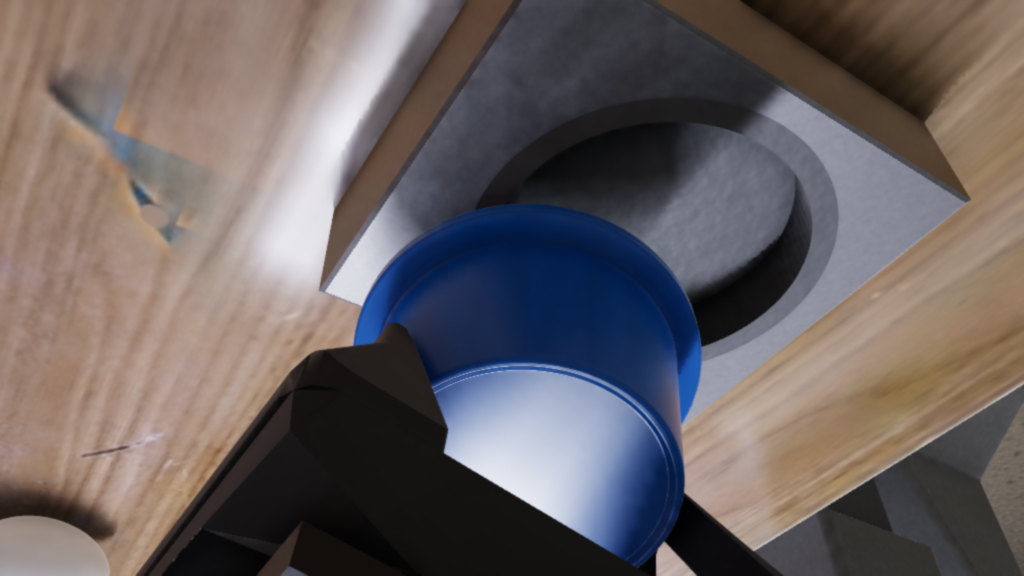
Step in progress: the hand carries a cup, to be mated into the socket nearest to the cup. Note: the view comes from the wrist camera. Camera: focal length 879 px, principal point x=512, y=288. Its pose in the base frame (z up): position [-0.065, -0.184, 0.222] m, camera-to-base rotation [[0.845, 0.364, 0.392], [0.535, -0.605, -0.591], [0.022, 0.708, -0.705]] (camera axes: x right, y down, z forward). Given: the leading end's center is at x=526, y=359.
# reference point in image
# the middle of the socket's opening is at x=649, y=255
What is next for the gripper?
Swing the cup's tail end 16° away from the camera, pivoting on its leading end. Shift the cup 33.3 mm right. Then guide it straight in.
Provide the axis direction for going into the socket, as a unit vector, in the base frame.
[0.00, 0.00, -1.00]
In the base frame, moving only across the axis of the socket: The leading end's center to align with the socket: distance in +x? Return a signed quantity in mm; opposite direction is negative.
25.1
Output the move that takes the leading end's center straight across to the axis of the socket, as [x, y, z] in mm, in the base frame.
[25.1, 21.8, 0.0]
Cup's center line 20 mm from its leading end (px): x=525, y=410
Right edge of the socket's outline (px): x=811, y=236
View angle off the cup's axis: 34°
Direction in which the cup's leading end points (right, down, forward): [0.03, -0.49, 0.87]
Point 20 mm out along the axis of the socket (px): x=660, y=311
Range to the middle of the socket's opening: 23.1 cm
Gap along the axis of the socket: 30.3 mm
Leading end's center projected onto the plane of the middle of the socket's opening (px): x=522, y=271
